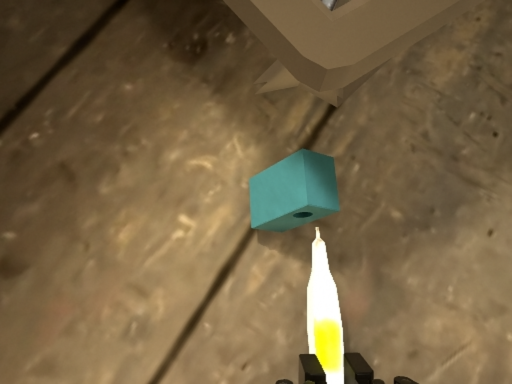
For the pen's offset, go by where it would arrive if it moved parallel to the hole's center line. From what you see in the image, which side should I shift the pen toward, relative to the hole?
The left
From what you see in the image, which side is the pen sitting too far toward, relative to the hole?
The right
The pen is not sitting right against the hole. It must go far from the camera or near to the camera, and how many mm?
Near to the camera, by 4 mm.
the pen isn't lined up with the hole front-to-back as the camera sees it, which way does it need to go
forward, toward the camera
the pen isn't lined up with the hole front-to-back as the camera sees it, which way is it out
back, away from the camera
